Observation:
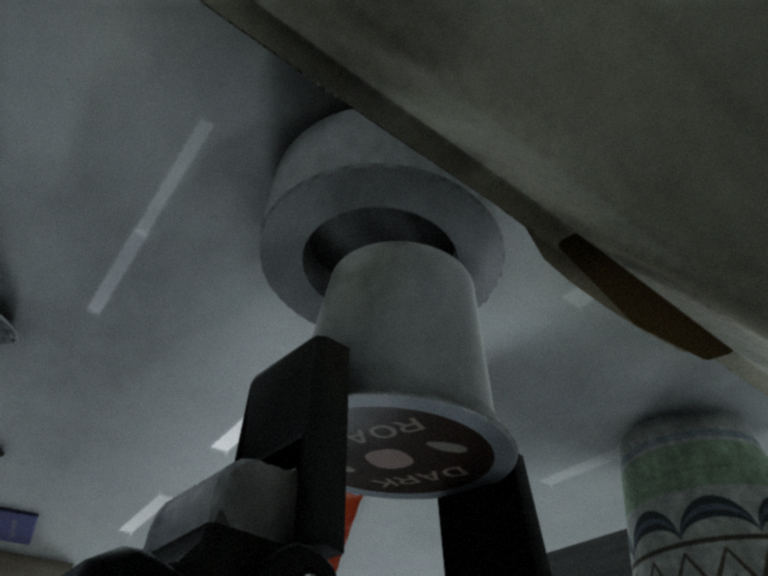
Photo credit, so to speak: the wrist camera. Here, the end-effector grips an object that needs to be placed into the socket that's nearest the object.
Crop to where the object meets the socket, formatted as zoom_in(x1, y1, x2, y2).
zoom_in(220, 60, 600, 440)
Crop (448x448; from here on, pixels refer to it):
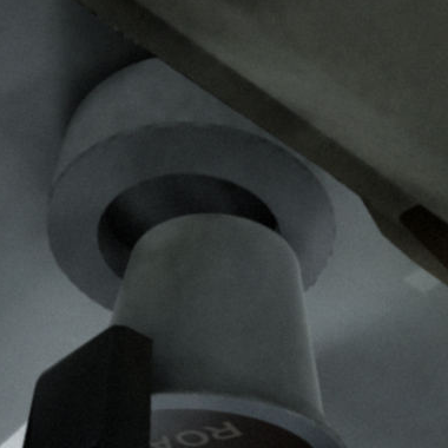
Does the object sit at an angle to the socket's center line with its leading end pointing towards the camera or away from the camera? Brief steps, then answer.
If it were straight, the object would be seen about 48° from end-on
It's seen about 50° from end-on
Its back end leans 50 - 48 = 2° away from the camera, so its leading end points towards the camera
Final answer: towards
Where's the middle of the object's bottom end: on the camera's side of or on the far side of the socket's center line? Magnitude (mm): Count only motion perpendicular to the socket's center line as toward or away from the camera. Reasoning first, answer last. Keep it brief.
Leading end at (214, 272), socket at (189, 244)
Gap along the axis ≈ 4.0 mm
Pushed straight in, it lands at (214, 258)
Its miss has a component of 13.1 px away from the camera
Scale that way ≈ 3.16 px/mm
Offset = 13.1 / 3.16 = 4.1 mm
Final answer: far side, 4.1 mm
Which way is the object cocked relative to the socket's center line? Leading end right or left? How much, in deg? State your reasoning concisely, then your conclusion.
Leading end at (214, 272)
30 mm back along its center line: (205, 394)
If it were straight, that would be at (211, 390)
The difference has a component of 5.6 px left
At about 5.33 px/mm, that's 5.6 / 5.33 = 1.1 mm
Its back end leans asin(1.1 / 30) = 2° that way, so its leading end points right
Final answer: right, 2°
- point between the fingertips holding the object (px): (210, 411)
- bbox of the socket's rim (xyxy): [97, 173, 281, 302]
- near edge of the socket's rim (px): (190, 172)
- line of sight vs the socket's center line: 46°
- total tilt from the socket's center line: 3°
